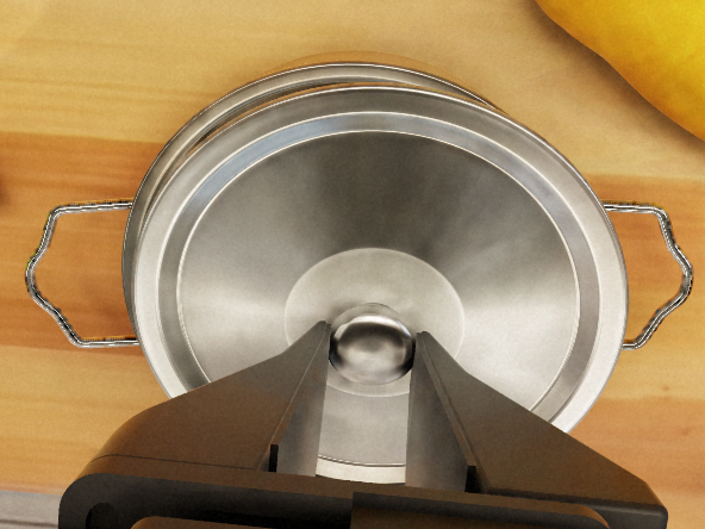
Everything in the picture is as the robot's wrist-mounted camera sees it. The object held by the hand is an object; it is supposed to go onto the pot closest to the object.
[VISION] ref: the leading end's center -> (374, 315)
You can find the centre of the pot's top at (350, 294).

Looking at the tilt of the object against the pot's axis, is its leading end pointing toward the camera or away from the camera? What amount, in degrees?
toward, 4°

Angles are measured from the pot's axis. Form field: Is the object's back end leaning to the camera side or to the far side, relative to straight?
The back end leans 4° to the far side.

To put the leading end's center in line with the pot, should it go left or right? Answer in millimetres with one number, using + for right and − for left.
-5.2

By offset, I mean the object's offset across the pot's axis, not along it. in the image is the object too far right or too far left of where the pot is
too far right

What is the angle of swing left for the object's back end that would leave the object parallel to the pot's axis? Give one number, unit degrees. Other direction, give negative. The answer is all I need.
-1
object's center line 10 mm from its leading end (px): (372, 343)
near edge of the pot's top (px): (362, 60)
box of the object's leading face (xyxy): [135, 79, 625, 493]
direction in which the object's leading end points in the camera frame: [0.09, -0.53, 0.85]
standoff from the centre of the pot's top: 8.6 mm
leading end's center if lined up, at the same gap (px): (349, 313)
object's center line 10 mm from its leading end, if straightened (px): (373, 340)
